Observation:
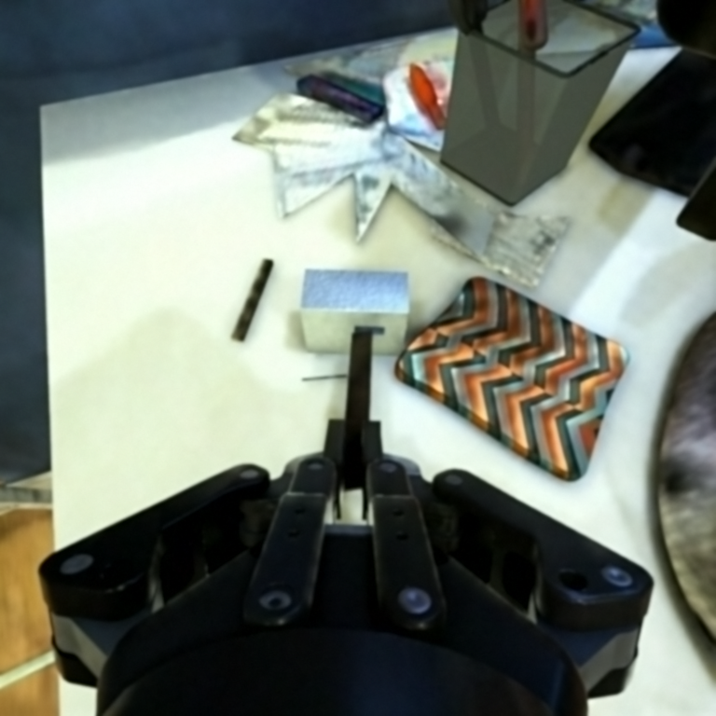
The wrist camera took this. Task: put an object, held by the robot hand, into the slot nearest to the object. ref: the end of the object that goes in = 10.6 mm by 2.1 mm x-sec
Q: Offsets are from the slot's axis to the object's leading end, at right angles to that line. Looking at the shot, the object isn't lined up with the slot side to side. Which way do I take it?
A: Right

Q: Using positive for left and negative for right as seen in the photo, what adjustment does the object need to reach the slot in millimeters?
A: -3.6 mm

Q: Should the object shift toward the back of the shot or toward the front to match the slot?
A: Toward the back

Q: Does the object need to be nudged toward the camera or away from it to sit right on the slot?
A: Away from it

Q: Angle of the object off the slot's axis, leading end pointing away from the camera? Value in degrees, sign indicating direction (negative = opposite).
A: 11

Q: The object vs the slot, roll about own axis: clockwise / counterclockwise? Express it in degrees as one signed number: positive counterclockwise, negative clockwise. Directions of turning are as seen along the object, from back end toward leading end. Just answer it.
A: 11

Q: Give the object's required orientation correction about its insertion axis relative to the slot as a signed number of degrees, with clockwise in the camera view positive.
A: 11°

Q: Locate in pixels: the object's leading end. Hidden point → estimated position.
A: (362, 332)

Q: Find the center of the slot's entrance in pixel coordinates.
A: (369, 330)

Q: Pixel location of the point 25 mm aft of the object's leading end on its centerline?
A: (360, 370)

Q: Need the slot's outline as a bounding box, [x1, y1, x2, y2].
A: [353, 325, 385, 335]

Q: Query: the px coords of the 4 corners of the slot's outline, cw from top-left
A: (353, 325), (385, 326), (384, 335), (354, 334)

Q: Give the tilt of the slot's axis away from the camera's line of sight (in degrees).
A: 56

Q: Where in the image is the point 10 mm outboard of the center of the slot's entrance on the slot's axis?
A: (368, 346)

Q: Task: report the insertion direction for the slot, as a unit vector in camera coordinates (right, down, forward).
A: [0.04, -0.86, 0.51]

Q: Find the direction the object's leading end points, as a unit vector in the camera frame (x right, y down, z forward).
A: [0.04, -0.75, 0.66]

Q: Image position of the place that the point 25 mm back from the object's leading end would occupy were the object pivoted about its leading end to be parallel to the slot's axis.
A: (360, 376)

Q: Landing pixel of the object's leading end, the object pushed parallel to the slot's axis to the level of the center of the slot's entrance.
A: (362, 324)

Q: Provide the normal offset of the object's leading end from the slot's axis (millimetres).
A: 6.2
